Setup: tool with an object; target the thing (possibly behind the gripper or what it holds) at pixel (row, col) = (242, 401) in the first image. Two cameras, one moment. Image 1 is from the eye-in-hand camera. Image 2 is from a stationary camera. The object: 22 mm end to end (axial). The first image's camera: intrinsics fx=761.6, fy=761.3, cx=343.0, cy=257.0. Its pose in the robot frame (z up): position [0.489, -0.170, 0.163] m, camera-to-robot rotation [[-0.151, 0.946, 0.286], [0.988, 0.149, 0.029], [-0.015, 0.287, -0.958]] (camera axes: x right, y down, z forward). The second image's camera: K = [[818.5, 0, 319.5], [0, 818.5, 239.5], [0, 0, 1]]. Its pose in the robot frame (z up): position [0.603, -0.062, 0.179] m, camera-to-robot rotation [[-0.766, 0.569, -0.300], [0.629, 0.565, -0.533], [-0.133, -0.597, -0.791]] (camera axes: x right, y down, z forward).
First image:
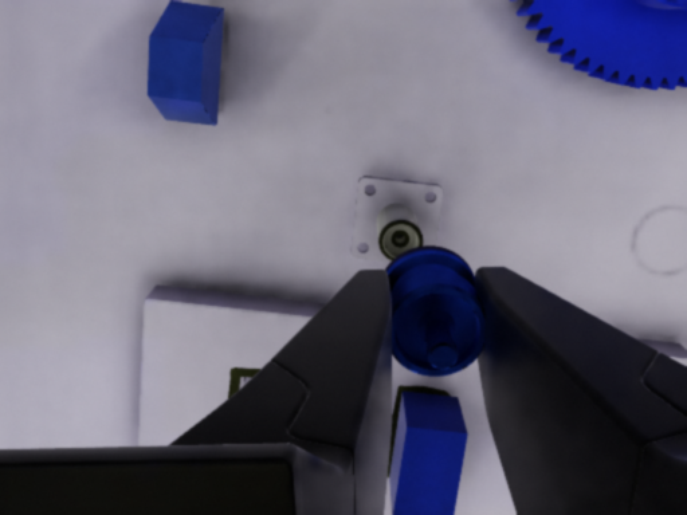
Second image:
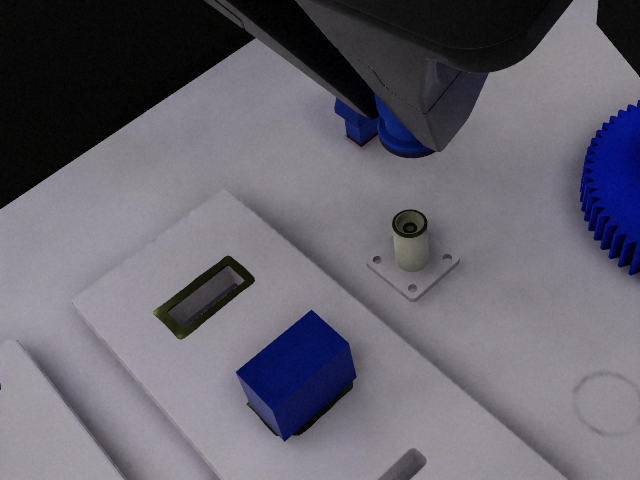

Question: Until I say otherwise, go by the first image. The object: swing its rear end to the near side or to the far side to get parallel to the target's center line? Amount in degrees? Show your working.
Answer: If it were straight, the object would be seen about 20° from end-on
It's seen about 23° from end-on
Its rear end leans 23 - 20 = 3° to the far side, so its leading end points to the near side
Answer: near side, 3°
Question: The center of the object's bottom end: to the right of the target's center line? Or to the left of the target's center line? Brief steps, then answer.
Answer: Leading end at x=426, y=289, target at x=401, y=242
Gap along the axis ≈ 30.4 mm
Pushed straight on, it lands at x=412, y=236
Its miss has a component of 12.3 px right
Scale that way ≈ 5.31 px/mm
Offset = 12.3 / 5.31 = 2.3 mm
Answer: right
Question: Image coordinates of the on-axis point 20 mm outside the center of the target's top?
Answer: x=408, y=274
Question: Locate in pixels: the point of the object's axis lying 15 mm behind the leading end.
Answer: x=437, y=331
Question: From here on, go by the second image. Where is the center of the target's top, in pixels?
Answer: x=409, y=222
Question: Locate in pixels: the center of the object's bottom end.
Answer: x=413, y=133
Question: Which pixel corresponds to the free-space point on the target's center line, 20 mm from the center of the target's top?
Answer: x=405, y=166
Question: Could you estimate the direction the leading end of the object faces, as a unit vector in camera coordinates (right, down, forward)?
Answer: [0.16, 0.56, 0.81]
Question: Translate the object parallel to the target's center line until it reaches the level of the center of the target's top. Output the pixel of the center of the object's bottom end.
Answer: x=419, y=223
